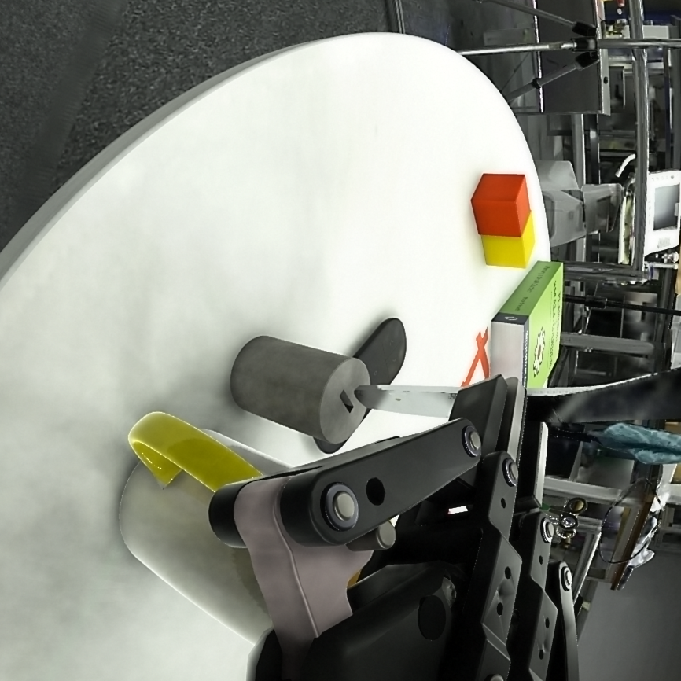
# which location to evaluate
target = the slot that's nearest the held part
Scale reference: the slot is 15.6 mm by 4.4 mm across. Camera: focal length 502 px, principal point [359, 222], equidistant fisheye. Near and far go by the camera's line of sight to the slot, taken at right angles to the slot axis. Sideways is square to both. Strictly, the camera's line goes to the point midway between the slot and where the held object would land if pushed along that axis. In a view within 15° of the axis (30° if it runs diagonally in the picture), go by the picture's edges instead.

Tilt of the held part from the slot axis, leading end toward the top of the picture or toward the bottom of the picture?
Down

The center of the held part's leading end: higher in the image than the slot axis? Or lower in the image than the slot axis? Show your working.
Leading end at [359, 396], slot at [346, 401]
Gap along the axis ≈ 3.7 mm
Pushed straight in, it lands at [352, 394]
Its miss has a component of 8.3 px toward the top of the picture
Scale that way ≈ 2.03 px/mm
Offset = 8.3 / 2.03 = 4.1 mm
So: Higher

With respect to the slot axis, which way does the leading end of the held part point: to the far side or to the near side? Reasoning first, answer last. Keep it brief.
If it were straight, the held part would be seen about 61° from end-on
It's seen about 33° from end-on
Its back end leans 61 - 33 = 28° to the near side, so its leading end points to the far side
So: Far side

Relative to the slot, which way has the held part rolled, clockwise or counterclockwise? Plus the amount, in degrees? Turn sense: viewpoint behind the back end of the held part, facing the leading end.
Clockwise, 9 deg

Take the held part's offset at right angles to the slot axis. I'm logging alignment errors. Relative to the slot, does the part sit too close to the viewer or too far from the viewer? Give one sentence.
It sits too far from the viewer.

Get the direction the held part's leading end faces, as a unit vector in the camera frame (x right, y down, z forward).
[-0.54, 0.24, 0.81]

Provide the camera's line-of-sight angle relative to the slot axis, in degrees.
59 deg

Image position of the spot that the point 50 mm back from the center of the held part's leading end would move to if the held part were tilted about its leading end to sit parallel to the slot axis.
[455, 421]
